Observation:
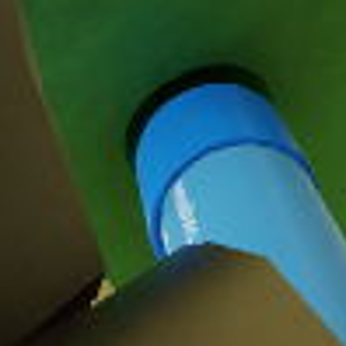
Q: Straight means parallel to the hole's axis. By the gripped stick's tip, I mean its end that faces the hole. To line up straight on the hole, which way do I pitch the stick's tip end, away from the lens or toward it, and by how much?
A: Toward the lens, 18°
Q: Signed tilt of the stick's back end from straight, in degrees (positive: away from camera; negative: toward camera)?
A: -18°
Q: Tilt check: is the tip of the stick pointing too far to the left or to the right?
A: right
